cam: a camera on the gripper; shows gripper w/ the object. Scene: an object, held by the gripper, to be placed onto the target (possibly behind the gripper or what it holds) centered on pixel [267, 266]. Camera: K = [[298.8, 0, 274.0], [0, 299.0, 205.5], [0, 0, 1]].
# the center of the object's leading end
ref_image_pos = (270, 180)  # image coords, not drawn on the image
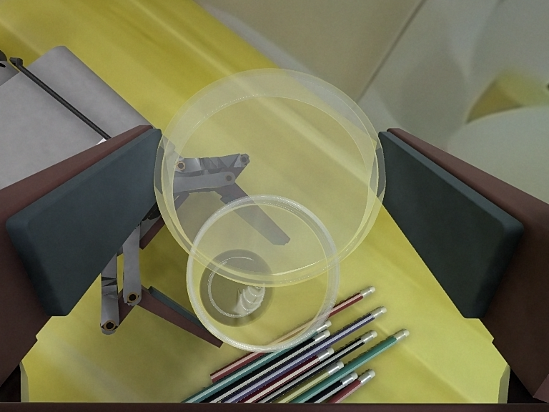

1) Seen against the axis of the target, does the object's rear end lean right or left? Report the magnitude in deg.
11° left

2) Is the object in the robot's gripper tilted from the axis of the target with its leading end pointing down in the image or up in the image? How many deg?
2° up

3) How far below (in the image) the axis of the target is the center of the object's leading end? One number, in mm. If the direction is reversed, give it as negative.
-26.1

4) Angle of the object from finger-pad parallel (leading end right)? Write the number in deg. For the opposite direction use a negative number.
1

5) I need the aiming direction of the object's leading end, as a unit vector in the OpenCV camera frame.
[0.00, 0.28, 0.96]

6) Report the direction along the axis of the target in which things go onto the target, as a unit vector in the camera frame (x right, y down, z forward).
[-0.19, 0.30, 0.93]

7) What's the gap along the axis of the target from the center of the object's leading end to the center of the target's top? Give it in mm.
Hard to tell when looking along the axis: roughly 28 to 42 mm. A side view would help.

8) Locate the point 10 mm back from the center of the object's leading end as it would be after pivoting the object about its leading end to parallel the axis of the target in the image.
(276, 168)
